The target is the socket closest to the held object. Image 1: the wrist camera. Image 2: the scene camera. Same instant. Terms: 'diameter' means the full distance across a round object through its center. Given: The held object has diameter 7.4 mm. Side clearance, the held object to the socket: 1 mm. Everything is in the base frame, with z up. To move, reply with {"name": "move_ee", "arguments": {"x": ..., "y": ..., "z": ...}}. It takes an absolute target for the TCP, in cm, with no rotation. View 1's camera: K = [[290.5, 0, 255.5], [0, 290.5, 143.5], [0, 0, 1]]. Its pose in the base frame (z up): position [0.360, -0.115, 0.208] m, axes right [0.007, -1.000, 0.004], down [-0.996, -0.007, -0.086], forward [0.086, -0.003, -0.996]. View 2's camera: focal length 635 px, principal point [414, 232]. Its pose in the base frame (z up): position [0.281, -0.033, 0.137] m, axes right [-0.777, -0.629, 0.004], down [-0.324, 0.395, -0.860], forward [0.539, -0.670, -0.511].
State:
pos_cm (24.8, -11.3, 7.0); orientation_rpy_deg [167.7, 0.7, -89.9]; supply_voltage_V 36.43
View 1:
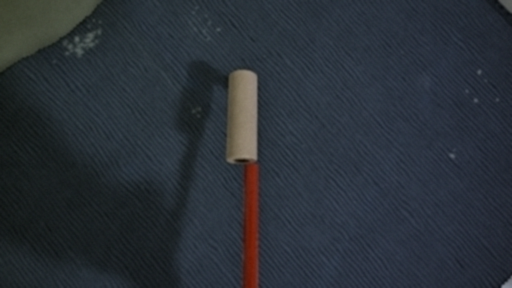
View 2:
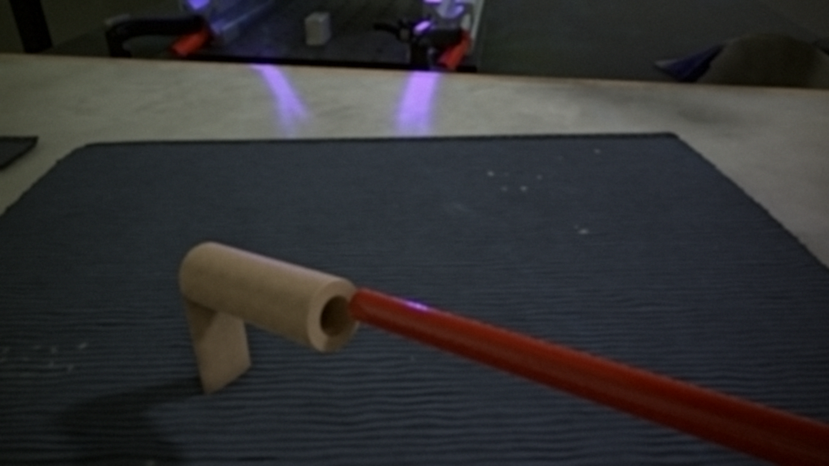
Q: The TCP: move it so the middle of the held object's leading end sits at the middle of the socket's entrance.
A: {"name": "move_ee", "arguments": {"x": 25.0, "y": -10.8, "z": 6.9}}
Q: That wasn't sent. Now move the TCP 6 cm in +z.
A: {"name": "move_ee", "arguments": {"x": 24.8, "y": -11.3, "z": 13.0}}
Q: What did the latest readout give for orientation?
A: [167.7, 0.7, -89.9]
